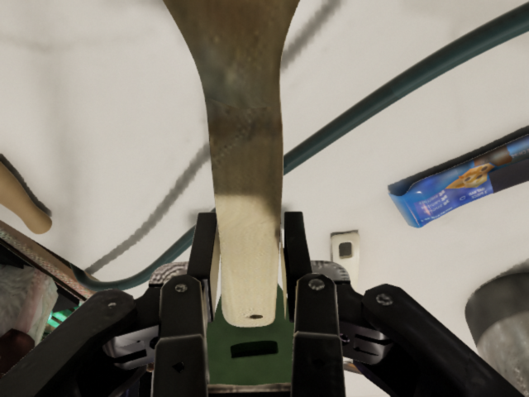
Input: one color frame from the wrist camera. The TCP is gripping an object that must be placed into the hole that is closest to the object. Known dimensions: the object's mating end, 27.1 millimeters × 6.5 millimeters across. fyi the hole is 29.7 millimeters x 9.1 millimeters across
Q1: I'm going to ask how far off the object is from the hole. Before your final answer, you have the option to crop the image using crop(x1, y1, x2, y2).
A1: crop(150, 170, 370, 390)
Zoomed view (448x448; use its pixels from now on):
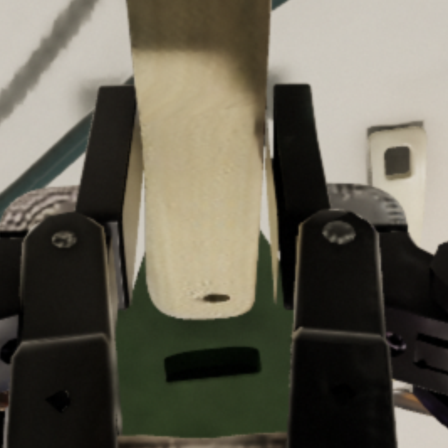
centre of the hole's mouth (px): [212, 362]
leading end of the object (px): [204, 309]
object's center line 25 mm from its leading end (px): [202, 278]
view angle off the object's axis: 18°
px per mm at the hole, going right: 3.2
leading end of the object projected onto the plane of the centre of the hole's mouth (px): [205, 355]
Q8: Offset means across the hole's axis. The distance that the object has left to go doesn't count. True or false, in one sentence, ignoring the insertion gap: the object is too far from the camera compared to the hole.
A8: True, it is too far from the camera.
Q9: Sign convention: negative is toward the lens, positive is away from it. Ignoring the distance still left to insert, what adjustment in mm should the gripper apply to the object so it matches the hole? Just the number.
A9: -2.5
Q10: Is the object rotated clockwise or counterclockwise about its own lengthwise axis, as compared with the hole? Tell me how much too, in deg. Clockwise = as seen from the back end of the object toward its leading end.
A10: 5° clockwise
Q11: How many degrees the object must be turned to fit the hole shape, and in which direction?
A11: 5° counterclockwise
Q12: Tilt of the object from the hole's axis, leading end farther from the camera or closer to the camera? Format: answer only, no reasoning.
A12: farther
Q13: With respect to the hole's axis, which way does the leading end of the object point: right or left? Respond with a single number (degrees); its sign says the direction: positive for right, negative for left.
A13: 1
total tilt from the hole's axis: 7°
